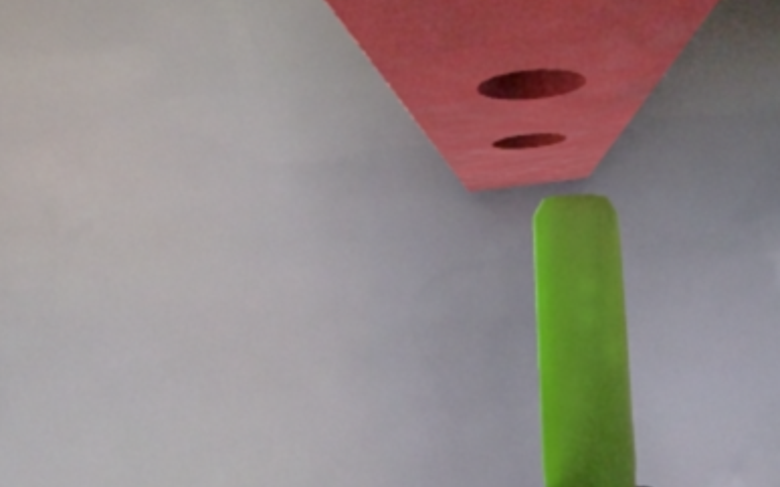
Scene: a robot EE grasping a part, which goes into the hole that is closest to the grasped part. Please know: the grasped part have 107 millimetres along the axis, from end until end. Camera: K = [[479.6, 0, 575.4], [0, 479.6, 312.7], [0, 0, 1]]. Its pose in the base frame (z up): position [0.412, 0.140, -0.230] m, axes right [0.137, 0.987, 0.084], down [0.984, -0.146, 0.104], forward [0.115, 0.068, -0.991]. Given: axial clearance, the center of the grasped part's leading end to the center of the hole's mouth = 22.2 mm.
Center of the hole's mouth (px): [532, 85]
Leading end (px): [575, 198]
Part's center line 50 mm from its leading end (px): [590, 467]
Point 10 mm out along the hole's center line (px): [540, 140]
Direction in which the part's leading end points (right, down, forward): [-0.06, -1.00, -0.06]
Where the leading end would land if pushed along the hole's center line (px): [558, 71]
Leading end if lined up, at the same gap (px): [549, 205]

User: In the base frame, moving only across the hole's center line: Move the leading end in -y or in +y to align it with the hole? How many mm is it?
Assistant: -y, 4.5 mm

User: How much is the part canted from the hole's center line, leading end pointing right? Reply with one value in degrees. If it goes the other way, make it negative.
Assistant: 5

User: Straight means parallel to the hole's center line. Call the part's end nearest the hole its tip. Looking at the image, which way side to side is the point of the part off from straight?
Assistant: Right

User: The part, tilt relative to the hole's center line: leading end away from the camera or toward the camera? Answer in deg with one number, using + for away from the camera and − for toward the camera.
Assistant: 3

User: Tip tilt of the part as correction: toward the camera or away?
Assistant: As correction, the tip should be tilted 3° toward the camera.

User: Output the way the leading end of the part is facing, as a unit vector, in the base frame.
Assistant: [-1.00, 0.09, -0.05]

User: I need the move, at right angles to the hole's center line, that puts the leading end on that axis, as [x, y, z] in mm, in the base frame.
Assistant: [0.0, -4.5, -5.7]

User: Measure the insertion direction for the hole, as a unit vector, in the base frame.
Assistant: [-1.00, 0.00, 0.00]

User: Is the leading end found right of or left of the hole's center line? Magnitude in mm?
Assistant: Right, 4.9 mm

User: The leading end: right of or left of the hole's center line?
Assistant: Right

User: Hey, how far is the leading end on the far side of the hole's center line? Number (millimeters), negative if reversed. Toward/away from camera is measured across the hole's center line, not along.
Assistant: -5.4

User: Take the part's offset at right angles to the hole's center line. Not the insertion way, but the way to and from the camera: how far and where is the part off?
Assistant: 5.4 mm too close to the camera
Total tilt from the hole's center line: 6°
